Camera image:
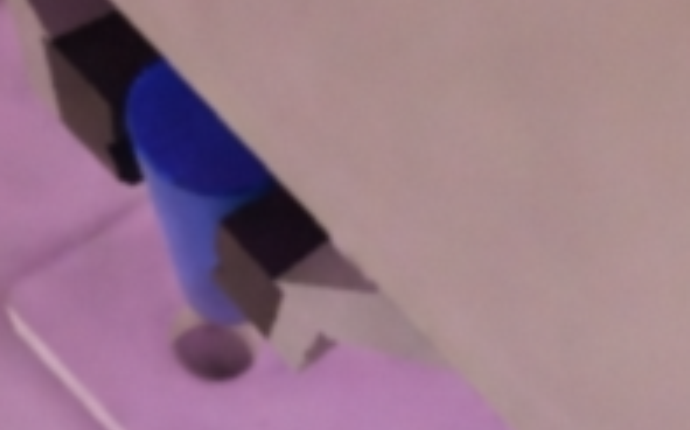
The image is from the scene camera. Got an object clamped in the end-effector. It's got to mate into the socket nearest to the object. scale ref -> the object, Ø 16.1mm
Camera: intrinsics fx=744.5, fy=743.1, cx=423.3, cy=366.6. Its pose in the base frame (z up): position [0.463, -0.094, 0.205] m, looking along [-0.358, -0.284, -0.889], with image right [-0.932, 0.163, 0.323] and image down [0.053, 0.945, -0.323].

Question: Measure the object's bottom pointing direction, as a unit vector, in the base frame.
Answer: [-0.13, -0.12, -0.98]
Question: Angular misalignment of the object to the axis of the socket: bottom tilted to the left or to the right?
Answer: right
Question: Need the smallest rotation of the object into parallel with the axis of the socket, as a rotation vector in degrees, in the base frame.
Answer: [7, -8, 0]
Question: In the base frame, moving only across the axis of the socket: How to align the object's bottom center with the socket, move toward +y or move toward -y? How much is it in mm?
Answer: 0.3 mm +y
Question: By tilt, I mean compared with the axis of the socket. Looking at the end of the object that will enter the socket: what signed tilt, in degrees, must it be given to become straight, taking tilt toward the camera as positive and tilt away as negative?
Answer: 8.7°
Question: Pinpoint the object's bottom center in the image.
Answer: (230, 277)
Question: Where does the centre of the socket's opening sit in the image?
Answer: (216, 338)
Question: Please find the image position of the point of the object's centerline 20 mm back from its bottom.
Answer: (225, 230)
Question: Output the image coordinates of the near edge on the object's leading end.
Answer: (221, 325)
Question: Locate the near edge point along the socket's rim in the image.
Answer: (207, 379)
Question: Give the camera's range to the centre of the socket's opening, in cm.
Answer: 14.6 cm
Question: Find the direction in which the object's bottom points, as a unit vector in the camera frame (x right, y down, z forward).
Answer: [-0.21, 0.20, 0.96]
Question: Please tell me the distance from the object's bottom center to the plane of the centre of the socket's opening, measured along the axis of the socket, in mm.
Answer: 26.0
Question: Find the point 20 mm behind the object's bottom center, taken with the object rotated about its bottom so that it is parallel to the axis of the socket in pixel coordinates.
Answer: (244, 213)
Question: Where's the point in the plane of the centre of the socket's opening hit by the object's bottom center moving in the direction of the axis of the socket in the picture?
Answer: (218, 336)
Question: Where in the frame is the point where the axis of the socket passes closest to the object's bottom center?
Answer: (229, 279)
